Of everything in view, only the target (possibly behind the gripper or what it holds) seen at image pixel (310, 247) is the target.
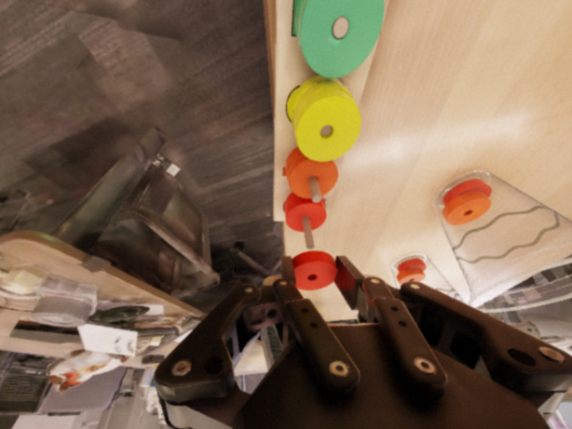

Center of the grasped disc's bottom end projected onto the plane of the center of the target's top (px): (308, 249)
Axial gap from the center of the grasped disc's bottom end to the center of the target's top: 16.4 mm
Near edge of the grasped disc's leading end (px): (308, 250)
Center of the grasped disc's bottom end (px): (311, 266)
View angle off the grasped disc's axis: 53.2°
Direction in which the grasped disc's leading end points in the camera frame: [-0.05, -0.72, 0.70]
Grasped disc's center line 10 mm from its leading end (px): (313, 277)

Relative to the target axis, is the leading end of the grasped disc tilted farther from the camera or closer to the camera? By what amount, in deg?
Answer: Farther, 6.6°

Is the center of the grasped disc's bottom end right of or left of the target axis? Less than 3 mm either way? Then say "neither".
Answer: neither

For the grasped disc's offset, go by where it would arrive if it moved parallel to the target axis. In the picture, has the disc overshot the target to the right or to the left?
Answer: It has overshot to the left.

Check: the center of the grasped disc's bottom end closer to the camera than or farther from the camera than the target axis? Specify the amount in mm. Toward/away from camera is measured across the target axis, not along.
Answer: Farther, 2.3 mm
